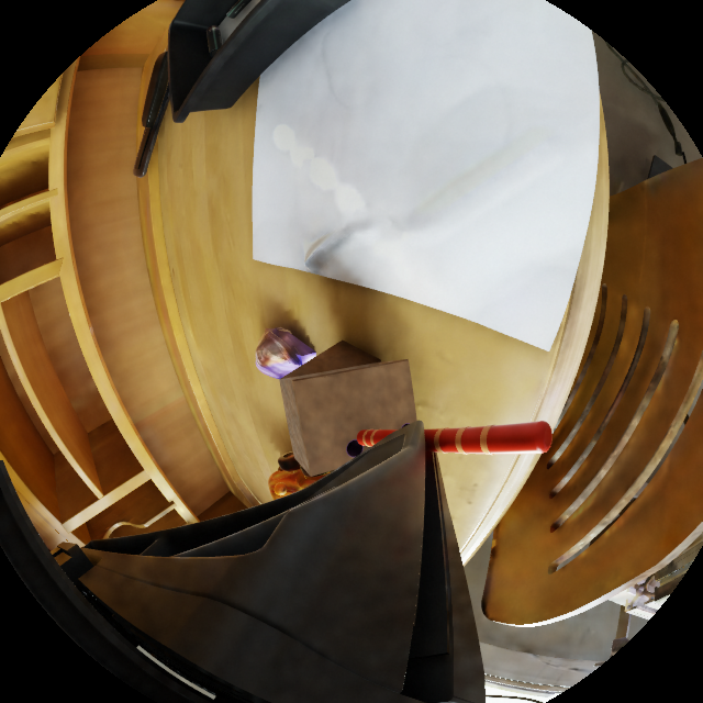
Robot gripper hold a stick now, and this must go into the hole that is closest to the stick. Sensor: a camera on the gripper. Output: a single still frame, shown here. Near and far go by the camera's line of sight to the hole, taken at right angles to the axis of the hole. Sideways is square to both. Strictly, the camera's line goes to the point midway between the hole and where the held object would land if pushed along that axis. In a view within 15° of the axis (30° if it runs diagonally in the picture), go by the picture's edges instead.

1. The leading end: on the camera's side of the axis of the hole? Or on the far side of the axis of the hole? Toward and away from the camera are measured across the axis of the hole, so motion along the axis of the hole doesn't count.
camera's side
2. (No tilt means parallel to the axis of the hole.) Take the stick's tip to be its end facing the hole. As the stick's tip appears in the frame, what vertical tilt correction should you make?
Tip tilted up
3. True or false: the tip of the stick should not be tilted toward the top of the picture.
False
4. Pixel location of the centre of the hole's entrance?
[354, 448]
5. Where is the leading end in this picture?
[362, 437]
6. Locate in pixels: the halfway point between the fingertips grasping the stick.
[411, 441]
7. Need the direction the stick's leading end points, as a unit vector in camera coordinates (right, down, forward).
[-0.43, 0.24, 0.87]
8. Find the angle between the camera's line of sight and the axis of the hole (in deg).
29°
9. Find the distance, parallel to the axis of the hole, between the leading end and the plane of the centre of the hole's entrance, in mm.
10 mm
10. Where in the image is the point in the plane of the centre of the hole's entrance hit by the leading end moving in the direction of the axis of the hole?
[353, 433]
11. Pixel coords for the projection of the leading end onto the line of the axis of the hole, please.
[364, 453]
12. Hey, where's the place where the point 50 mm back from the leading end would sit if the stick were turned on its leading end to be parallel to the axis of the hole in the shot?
[438, 466]
